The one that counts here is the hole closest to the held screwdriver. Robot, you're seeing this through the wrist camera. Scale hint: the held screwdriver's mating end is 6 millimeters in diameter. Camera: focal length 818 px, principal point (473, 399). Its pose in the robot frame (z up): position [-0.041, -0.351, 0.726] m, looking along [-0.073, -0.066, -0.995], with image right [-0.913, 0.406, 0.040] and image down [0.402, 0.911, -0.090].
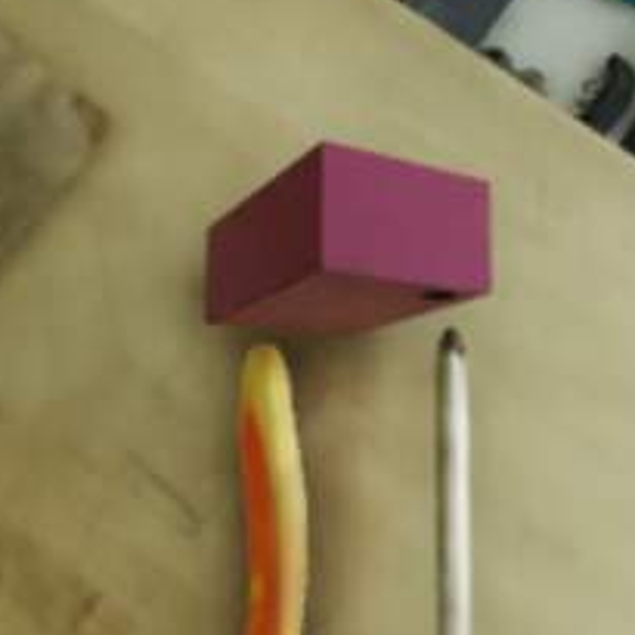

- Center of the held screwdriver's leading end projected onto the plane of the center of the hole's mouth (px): (450, 293)
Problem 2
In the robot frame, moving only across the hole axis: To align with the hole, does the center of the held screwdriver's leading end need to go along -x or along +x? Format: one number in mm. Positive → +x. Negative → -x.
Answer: 1.9
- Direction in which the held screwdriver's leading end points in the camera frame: [-0.01, -1.00, 0.09]
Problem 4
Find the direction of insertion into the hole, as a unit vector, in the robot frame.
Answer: [-0.40, -0.92, 0.00]
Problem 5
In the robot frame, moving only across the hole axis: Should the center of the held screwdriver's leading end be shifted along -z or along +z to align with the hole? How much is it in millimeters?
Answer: Hard to tell from this view: somewhere between 4.0 mm -z and 7.0 mm +z. A closer look or another angle would help.
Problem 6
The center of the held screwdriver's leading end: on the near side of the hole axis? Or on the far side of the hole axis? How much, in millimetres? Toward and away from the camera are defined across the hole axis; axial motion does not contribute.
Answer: Unclear from this view: probably between 12.0 mm to the near side and 0.0 mm. A closer look or another angle would help.
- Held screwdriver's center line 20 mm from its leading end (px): (451, 437)
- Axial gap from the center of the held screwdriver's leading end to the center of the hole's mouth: 6.5 mm
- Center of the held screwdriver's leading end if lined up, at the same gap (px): (439, 330)
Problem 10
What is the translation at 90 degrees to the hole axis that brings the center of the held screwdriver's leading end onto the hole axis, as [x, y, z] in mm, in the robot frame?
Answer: [1.9, -0.8, -2.3]
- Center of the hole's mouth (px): (439, 295)
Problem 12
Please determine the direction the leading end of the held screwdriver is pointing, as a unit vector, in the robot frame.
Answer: [-0.39, -0.92, 0.00]
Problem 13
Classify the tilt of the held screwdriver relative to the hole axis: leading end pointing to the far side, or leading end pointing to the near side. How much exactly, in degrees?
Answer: 0°
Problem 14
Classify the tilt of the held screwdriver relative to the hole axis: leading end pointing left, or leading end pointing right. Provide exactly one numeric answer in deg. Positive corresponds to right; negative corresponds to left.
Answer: 0
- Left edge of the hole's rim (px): (420, 295)
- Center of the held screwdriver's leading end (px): (450, 327)
